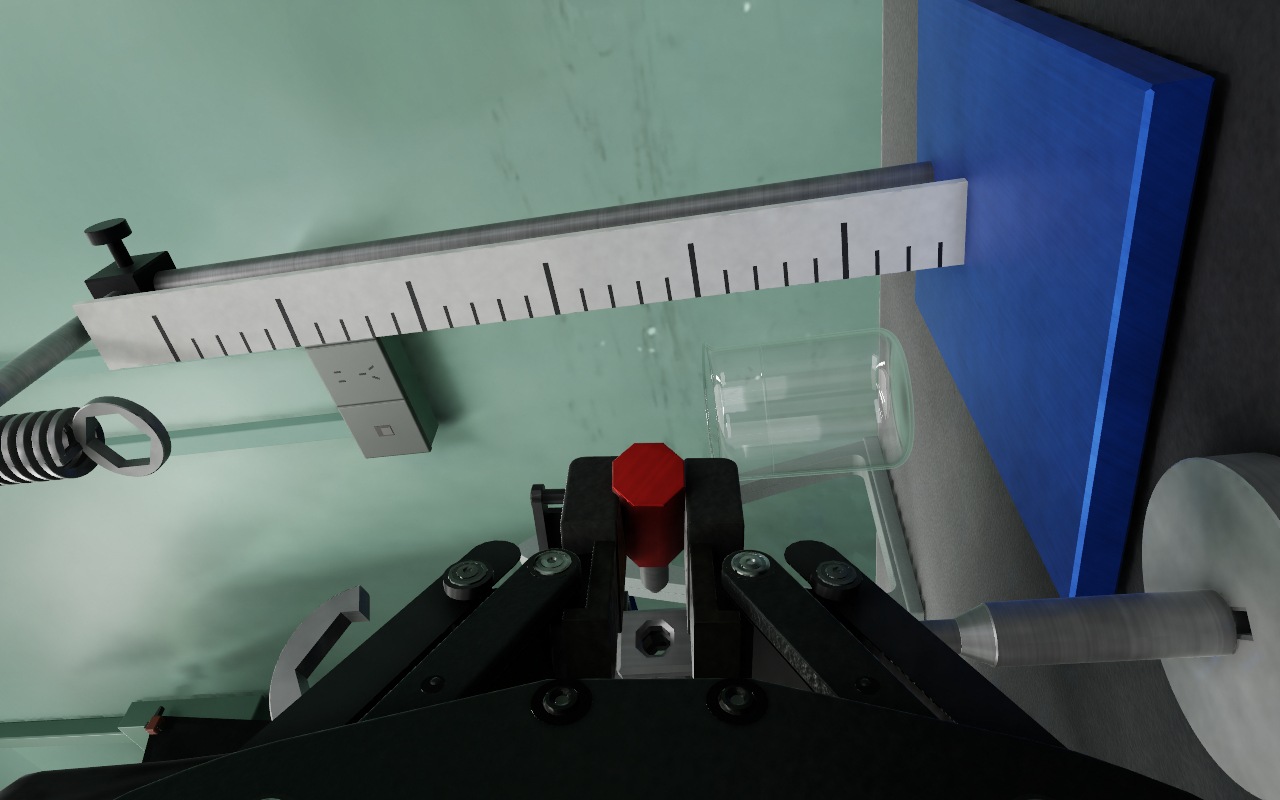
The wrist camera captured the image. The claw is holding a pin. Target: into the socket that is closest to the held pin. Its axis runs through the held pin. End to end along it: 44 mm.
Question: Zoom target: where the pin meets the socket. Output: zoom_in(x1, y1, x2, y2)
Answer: zoom_in(490, 440, 740, 690)
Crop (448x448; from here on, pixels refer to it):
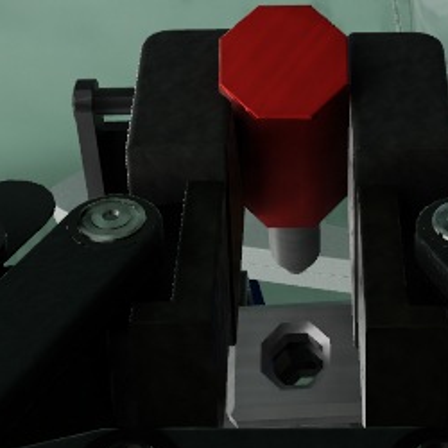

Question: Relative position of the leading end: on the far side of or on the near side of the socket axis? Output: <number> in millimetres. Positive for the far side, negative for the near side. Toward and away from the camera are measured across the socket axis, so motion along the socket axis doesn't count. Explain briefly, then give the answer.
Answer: Leading end at (296, 262), socket at (295, 355)
Gap along the axis ≈ 3.3 mm
Pushed straight in, it lands at (300, 276)
Its miss has a component of 72.8 px to the far side
Scale that way ≈ 9.19 px/mm
Offset = 72.8 / 9.19 = 7.9 mm
Final answer: 7.9

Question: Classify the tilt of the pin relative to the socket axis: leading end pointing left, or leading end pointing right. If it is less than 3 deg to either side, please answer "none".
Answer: left

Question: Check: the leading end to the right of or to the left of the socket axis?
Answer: right

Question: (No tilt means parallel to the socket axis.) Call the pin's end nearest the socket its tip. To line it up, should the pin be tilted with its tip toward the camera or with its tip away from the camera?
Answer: Tilt it 8° with its tip toward the camera.
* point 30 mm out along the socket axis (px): (245, 214)
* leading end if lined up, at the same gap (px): (290, 342)
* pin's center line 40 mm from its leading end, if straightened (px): (226, 40)
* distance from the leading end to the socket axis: 8.5 mm
